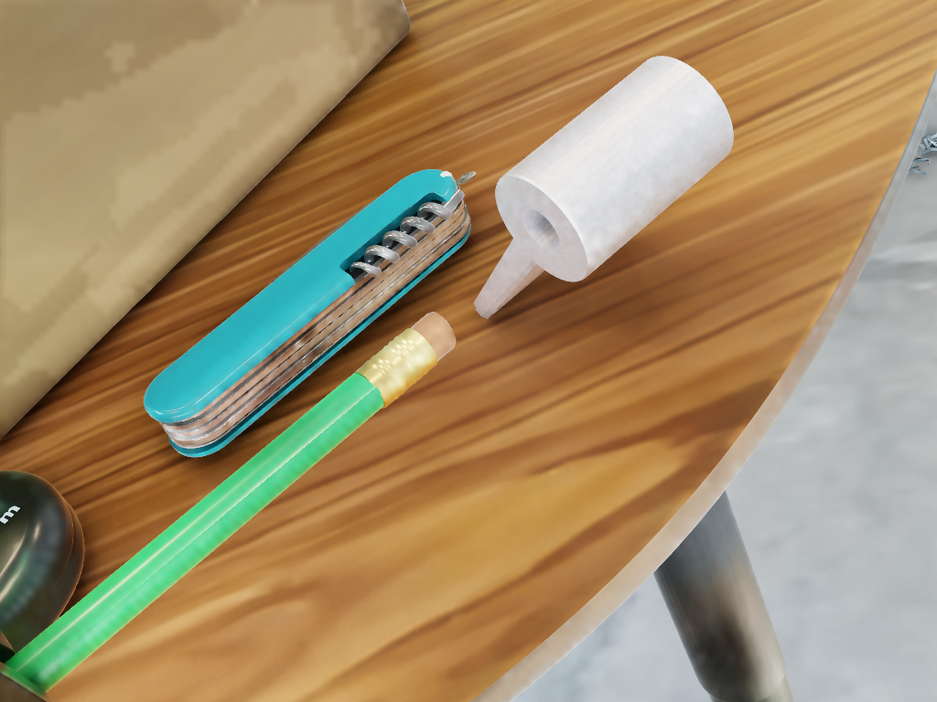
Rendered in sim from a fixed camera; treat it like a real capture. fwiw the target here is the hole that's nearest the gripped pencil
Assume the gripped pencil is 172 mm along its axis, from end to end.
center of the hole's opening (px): [540, 230]
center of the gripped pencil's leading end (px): [445, 326]
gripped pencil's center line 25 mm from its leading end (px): [346, 410]
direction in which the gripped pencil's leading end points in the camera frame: [0.72, -0.62, 0.32]
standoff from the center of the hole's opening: 0.0265 m
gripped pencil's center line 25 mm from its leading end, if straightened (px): [346, 409]
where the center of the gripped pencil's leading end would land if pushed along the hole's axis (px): [544, 243]

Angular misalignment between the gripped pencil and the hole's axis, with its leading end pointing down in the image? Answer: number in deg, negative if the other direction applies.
0

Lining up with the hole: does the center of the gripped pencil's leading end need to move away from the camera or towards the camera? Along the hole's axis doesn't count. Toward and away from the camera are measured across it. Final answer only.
towards

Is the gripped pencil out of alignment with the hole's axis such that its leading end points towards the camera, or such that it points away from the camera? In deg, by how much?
1° towards
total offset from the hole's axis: 0.0037 m
